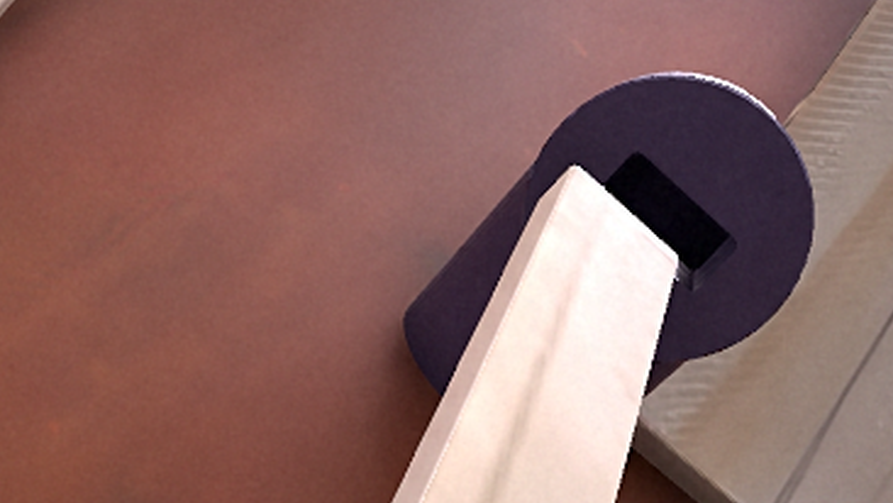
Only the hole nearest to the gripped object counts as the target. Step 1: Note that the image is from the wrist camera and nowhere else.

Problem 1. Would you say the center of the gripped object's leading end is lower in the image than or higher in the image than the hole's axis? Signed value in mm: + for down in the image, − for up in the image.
-1.2

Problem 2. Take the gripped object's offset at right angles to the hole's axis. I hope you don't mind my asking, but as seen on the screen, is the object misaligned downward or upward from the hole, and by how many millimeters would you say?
Upward, 1.2 mm

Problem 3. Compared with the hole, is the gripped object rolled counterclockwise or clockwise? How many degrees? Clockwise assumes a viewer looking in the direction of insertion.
Clockwise, 1 degree

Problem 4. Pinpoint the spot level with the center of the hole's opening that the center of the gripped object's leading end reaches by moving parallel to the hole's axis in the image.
(618, 210)

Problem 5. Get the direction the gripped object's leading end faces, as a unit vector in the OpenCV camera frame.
[0.29, -0.40, 0.87]

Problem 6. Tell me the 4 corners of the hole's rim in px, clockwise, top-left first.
(637, 148), (741, 245), (693, 294), (589, 198)

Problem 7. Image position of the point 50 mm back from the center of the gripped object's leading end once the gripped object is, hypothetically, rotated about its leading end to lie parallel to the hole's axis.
(578, 287)

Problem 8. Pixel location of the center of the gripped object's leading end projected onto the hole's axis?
(660, 241)

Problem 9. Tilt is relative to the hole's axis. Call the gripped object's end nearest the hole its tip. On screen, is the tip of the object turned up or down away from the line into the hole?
up

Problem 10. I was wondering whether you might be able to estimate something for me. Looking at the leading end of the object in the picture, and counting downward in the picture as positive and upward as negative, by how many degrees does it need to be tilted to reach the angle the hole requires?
+12°

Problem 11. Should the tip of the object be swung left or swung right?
It should be swung left.

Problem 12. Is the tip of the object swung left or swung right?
It's swung right.

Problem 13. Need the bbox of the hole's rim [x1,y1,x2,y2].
[589, 148, 741, 294]

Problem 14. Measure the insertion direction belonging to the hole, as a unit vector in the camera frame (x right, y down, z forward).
[0.24, -0.21, 0.95]

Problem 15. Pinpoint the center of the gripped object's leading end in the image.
(608, 229)

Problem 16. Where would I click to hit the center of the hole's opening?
(664, 221)

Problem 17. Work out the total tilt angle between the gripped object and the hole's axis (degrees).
12 degrees
